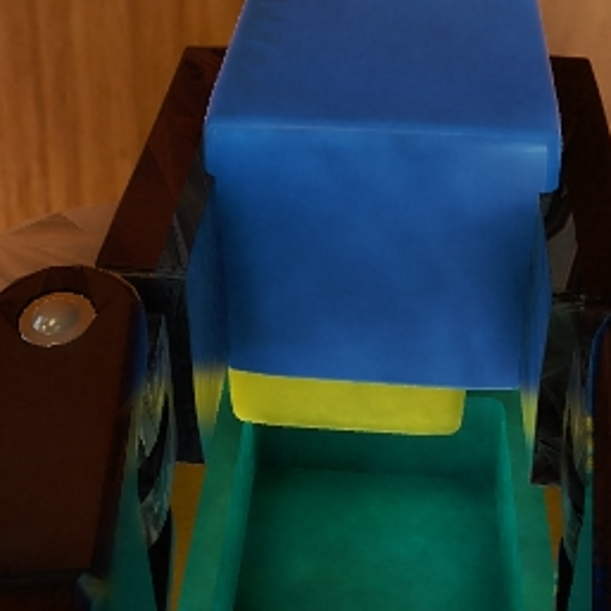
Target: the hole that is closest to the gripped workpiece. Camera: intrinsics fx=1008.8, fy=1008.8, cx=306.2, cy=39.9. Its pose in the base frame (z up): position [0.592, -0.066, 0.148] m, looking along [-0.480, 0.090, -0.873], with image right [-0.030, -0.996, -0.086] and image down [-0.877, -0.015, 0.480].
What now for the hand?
Shift the gripped workpiece 3 mm towards the camera. Then guide it straight in.
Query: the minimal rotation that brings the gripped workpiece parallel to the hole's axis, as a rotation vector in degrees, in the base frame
[0, 1, 0]
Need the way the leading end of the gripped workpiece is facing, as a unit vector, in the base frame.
[-1.00, 0.01, -0.02]
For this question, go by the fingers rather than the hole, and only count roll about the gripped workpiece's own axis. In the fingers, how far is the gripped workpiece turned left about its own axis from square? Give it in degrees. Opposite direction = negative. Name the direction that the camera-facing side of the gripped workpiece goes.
1
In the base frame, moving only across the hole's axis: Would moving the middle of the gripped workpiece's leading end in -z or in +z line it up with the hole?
+z
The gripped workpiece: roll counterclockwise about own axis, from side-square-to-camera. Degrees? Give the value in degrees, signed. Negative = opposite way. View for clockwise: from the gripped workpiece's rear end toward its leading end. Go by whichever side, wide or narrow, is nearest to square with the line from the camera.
-2
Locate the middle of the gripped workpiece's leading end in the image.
(379, 277)
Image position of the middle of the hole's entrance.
(371, 505)
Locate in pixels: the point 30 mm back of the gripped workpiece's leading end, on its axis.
(384, 39)
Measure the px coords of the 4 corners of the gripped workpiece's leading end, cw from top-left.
(264, 182), (509, 196), (528, 402), (218, 378)
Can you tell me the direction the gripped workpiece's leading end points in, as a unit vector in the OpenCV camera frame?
[0.02, 0.87, 0.50]
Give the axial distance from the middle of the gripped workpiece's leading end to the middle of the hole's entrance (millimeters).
34 mm
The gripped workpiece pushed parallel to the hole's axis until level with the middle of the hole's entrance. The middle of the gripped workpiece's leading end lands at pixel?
(374, 483)
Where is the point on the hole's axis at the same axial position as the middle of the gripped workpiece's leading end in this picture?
(375, 297)
